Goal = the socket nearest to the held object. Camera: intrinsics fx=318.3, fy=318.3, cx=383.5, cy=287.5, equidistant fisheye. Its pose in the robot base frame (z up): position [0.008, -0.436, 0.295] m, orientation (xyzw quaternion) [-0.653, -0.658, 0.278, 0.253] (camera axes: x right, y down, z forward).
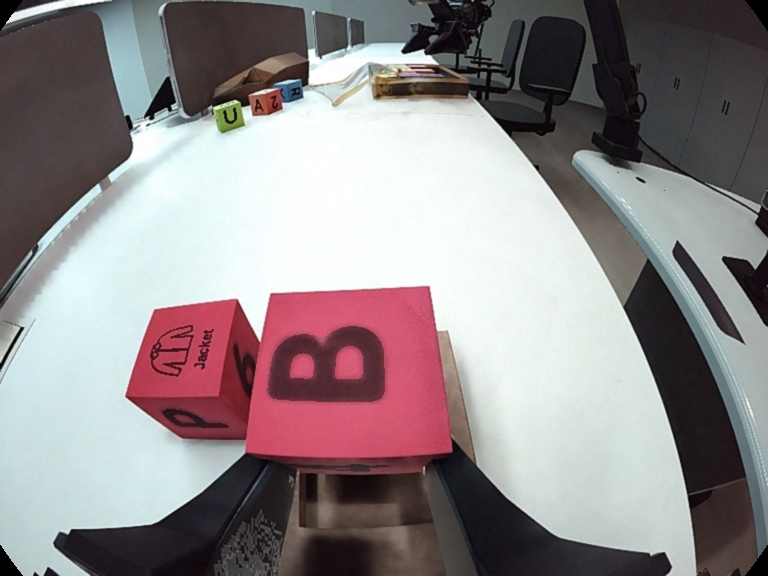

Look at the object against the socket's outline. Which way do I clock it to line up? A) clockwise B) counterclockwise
B
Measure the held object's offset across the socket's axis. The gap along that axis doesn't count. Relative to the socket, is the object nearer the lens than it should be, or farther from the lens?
Farther
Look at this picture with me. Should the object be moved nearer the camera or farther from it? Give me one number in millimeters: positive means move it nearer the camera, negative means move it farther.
+18 mm
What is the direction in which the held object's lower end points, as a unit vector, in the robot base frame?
[-0.10, 0.00, -0.99]
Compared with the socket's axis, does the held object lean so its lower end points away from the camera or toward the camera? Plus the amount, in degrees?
away, 6 degrees
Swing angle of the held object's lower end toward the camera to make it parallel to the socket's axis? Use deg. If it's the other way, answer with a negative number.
6
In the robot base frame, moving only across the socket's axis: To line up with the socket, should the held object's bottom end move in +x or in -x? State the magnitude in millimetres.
+x, 18 mm
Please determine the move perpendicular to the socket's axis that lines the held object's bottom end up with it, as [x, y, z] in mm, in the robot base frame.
[18.3, 3.0, 0.0]
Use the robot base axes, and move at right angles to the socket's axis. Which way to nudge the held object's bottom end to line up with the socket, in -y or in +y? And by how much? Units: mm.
+y, 3 mm
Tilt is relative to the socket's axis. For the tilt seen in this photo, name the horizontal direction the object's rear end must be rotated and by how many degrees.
Right, 2°
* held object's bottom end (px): [362, 413]
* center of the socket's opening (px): [368, 460]
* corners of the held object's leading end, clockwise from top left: [305, 359], [419, 355], [430, 471], [298, 473]
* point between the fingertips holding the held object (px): [357, 425]
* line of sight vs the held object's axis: 16 degrees
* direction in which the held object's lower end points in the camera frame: [0.03, 0.62, 0.79]
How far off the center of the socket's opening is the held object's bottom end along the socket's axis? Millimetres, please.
Unclear from nearly end-on: roughly 1 to 15 mm. A look from the side would settle it.
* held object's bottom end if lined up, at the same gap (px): [367, 457]
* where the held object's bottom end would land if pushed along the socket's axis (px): [363, 418]
